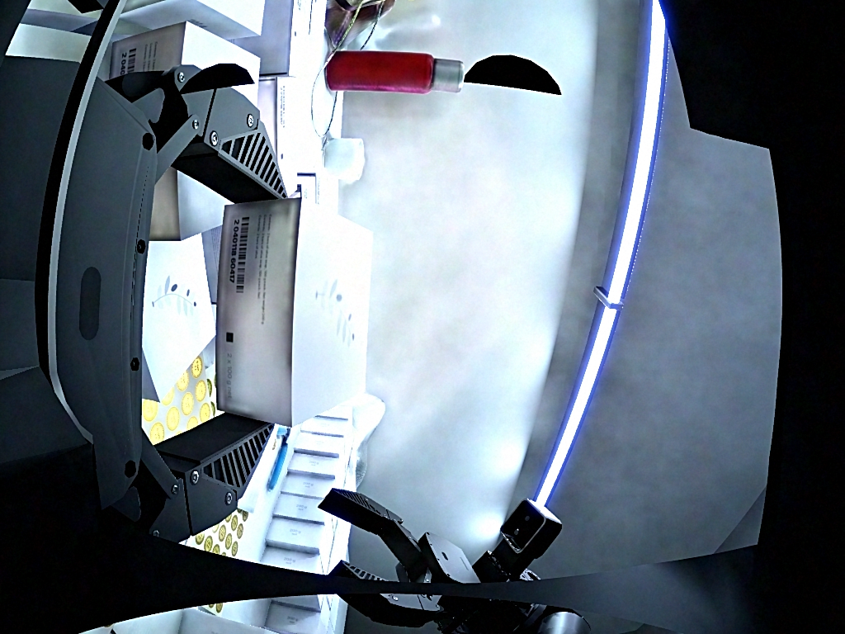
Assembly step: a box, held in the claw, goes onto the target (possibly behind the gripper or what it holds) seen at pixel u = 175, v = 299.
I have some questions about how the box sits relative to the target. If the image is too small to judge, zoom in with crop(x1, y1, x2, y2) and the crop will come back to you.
crop(20, 140, 370, 490)
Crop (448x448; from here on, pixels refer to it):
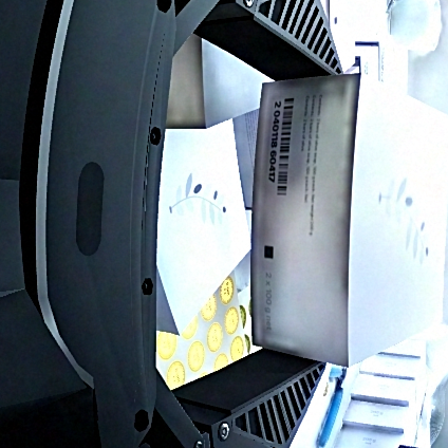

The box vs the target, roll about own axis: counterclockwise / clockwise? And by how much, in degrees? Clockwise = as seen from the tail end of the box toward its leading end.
clockwise, 26°

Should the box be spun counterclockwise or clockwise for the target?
Counterclockwise

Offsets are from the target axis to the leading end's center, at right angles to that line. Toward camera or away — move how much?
7.2 mm away from the camera.

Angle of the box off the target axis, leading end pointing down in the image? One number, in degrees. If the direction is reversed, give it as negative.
+1

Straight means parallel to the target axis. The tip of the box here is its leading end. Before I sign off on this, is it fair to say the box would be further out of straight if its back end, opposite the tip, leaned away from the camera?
No

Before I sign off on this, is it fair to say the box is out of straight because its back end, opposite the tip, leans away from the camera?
No
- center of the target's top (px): (199, 203)
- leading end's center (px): (316, 215)
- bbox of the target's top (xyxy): [125, 83, 252, 337]
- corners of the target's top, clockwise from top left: (125, 136), (229, 83), (252, 247), (179, 337)
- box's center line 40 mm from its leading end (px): (393, 219)
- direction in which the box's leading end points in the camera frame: [-0.97, -0.06, 0.24]
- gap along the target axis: 70.3 mm
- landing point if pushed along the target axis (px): (191, 204)
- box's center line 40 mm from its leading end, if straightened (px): (401, 222)
